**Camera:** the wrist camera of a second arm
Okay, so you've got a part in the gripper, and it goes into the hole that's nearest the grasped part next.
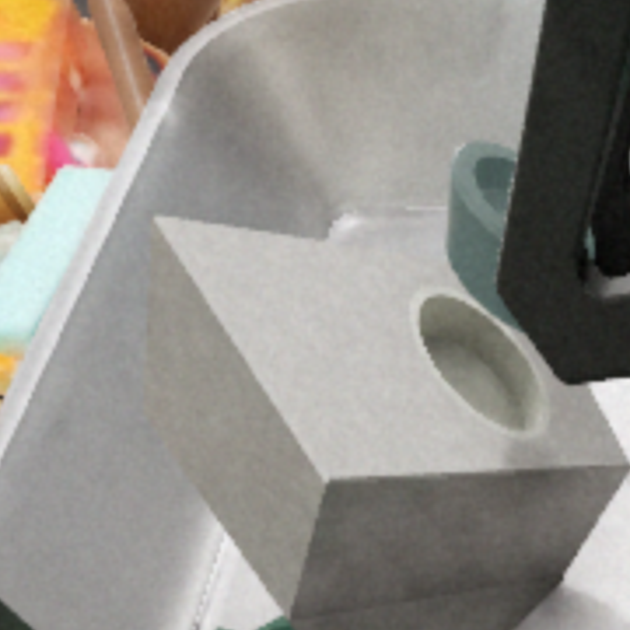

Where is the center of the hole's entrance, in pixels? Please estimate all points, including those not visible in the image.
(484, 364)
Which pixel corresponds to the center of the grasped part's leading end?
(515, 286)
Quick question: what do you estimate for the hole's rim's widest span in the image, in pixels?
168
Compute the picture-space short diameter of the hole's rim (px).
77
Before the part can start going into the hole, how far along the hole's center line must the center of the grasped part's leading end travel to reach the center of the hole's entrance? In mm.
14.2 mm
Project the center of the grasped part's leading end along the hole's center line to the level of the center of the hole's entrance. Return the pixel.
(483, 364)
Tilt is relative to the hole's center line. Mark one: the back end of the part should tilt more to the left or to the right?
right
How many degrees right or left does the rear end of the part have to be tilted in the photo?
14.6° right.
